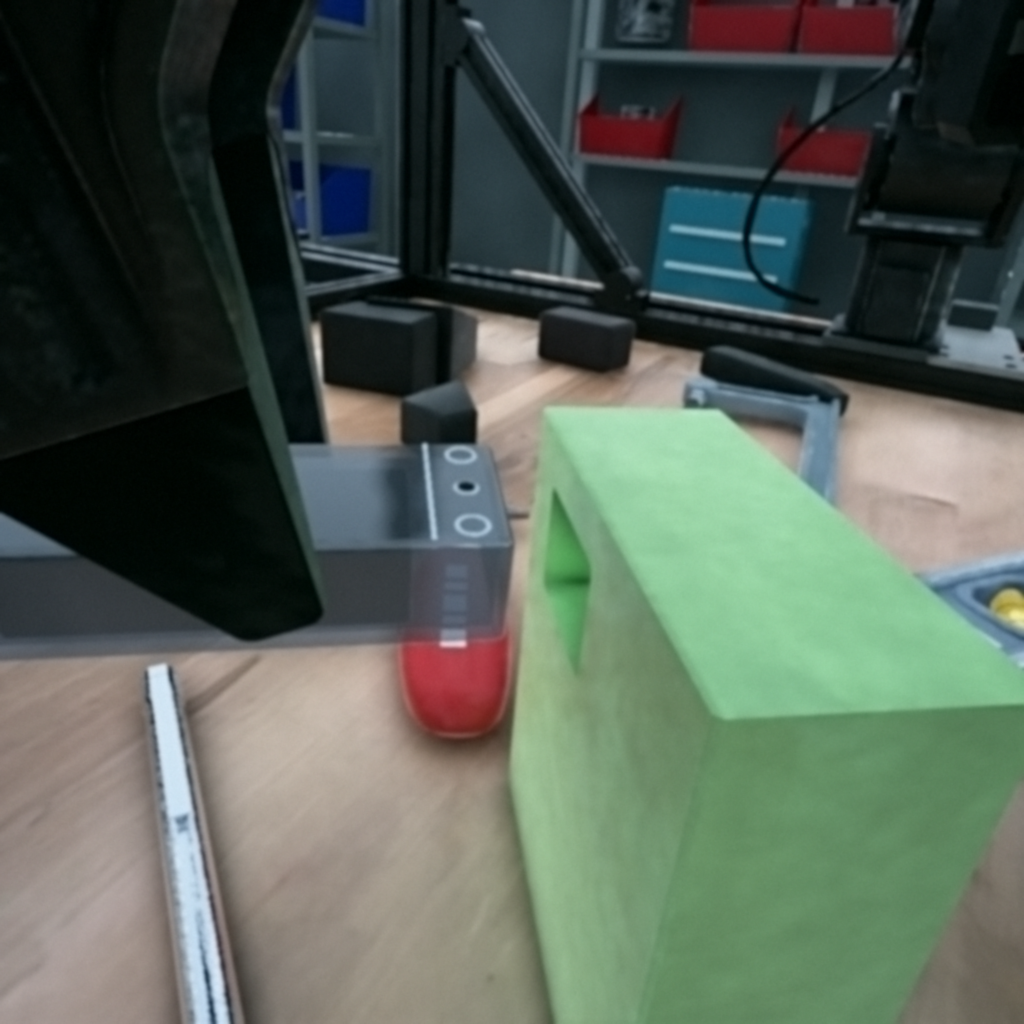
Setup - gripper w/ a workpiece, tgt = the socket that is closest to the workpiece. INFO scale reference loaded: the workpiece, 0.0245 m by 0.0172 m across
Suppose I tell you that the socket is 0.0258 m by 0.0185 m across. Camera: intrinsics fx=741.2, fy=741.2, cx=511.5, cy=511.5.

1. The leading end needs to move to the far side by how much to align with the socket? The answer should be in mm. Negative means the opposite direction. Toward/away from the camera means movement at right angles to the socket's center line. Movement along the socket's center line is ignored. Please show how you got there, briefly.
Leading end at [498, 537], socket at [564, 576]
Gap along the axis ≈ 10.5 mm
Pushed straight in, it lands at [571, 537]
Its miss has a component of 7.8 px to the near side
Scale that way ≈ 1.61 px/mm
Offset = 7.8 / 1.61 = 4.8 mm
Answer: 4.8
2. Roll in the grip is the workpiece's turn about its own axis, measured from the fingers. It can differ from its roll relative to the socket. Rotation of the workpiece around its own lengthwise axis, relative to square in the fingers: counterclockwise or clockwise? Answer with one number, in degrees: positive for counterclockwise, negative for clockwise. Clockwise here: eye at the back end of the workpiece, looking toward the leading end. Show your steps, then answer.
Across its leading end, its midline runs from [494, 583] to [503, 487]
Square in the fingers, that would run from [495, 587] to [502, 484]
So it's rolled about 6° clockwise
Answer: -6
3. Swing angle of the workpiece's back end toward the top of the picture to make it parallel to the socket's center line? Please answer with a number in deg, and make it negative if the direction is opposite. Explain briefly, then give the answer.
Leading end at [498, 537]
50 mm back along its center line: [117, 545]
If it were straight, that would be at [118, 541]
The difference has a component of 4.0 px toward the bottom of the picture
At about 7.7 px/mm, that's 4.0 / 7.7 = 0.5 mm
Its back end leans asin(0.5 / 50) = 1° that way, so its leading end points toward the top of the picture
Answer: 1
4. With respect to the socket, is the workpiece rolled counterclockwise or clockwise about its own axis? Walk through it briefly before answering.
Across its leading end, its midline runs from [494, 583] to [503, 487]
Matched to the socket, that would run from [495, 588] to [502, 483]
So it's rolled about 8° clockwise
Answer: clockwise
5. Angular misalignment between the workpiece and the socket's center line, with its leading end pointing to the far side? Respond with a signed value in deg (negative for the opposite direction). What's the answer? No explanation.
0
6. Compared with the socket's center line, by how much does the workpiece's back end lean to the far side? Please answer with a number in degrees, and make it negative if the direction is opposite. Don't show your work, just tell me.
0
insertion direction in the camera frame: [0.99, 0.00, 0.16]
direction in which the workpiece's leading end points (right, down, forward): [0.99, -0.01, 0.17]
